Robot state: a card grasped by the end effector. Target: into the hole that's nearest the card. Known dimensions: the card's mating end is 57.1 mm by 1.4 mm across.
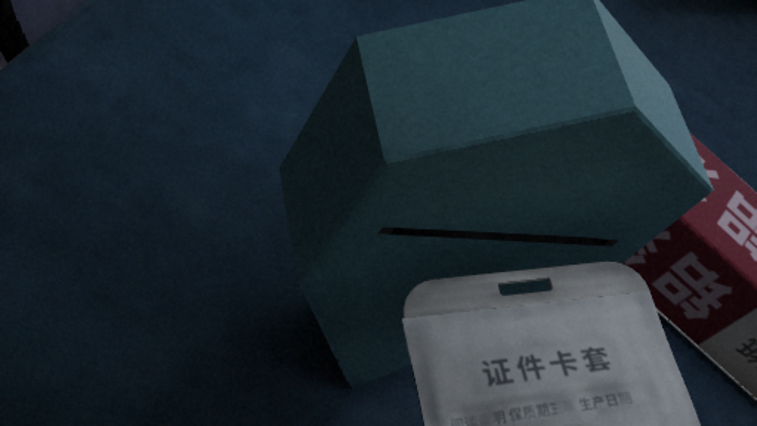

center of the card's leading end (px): (518, 270)
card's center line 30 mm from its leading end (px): (555, 396)
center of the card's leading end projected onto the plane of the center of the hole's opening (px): (508, 232)
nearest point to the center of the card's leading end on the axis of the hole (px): (517, 274)
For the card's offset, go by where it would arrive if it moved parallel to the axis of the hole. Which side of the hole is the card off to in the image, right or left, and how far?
Right, 0.7 mm
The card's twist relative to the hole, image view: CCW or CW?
CCW
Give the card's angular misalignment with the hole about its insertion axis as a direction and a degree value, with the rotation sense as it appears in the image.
anticlockwise 18 deg
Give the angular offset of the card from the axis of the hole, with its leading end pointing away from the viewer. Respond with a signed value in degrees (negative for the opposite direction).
1
